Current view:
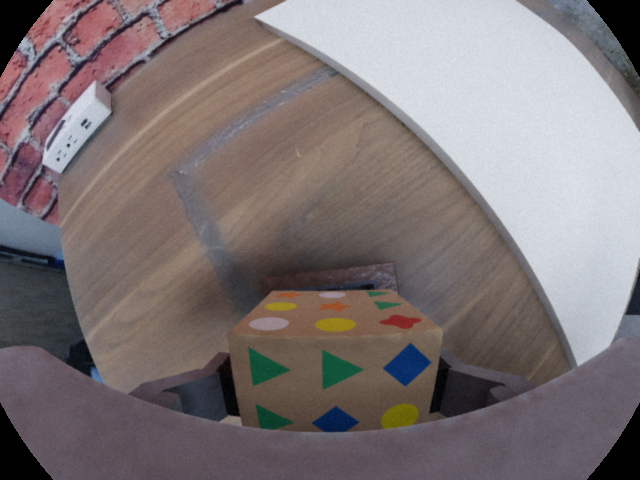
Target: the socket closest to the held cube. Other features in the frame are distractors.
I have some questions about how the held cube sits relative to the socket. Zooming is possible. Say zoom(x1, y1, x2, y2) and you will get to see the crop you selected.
zoom(220, 250, 450, 480)
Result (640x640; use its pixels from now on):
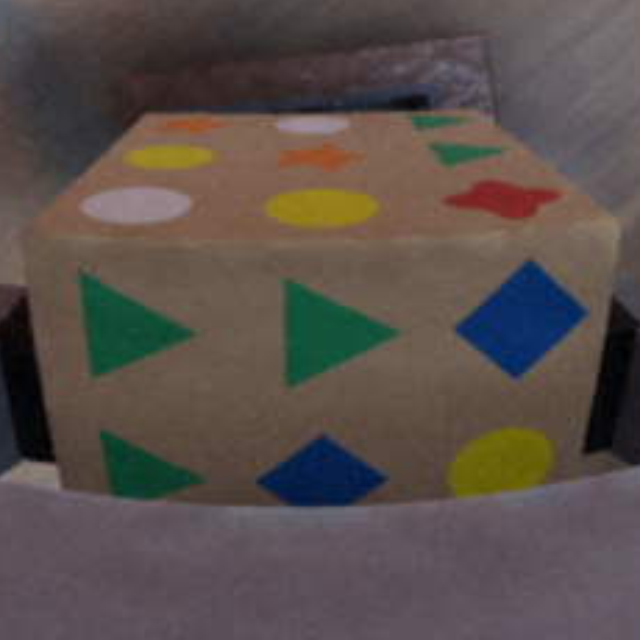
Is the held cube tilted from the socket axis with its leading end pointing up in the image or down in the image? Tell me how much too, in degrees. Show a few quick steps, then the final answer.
Leading end at (312, 266)
50 mm back along its center line: (320, 456)
If it were straight, that would be at (300, 376)
The difference has a component of 84.2 px down in the image
At about 8.41 px/mm, that's 84.2 / 8.41 = 10.0 mm
Its back end leans asin(10.0 / 50) = 12° that way, so its leading end points up in the image
Final answer: 12° up
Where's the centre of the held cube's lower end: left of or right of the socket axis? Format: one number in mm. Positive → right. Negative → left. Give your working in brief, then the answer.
Leading end at (312, 266), socket at (312, 237)
Gap along the axis ≈ 32.4 mm
Pushed straight in, it lands at (315, 232)
Its miss has a component of 2.5 px right
Scale that way ≈ 4.67 px/mm
Offset = 2.5 / 4.67 = 0.5 mm
Final answer: 0.5
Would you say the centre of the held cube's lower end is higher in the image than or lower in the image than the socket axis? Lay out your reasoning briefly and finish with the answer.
Leading end at (312, 266), socket at (312, 237)
Gap along the axis ≈ 32.4 mm
Pushed straight in, it lands at (315, 232)
Its miss has a component of 4.5 px up in the image
Scale that way ≈ 4.49 px/mm
Offset = 4.5 / 4.49 = 1.0 mm
Final answer: higher
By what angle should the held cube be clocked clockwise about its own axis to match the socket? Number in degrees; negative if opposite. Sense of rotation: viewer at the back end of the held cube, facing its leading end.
-6
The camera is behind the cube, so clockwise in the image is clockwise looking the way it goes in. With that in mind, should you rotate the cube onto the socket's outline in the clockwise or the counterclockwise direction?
Rotate it in the counterclockwise direction.
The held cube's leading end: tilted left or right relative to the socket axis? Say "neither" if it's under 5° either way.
neither
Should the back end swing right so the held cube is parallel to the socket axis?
no
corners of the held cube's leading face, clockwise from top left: (145, 111), (476, 107), (458, 386), (163, 390)
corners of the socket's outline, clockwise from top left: (170, 121), (428, 93), (453, 340), (200, 365)
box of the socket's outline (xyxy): [170, 93, 453, 365]
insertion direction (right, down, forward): [0.07, 0.20, 0.98]
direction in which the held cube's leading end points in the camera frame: [0.03, 0.00, 1.00]
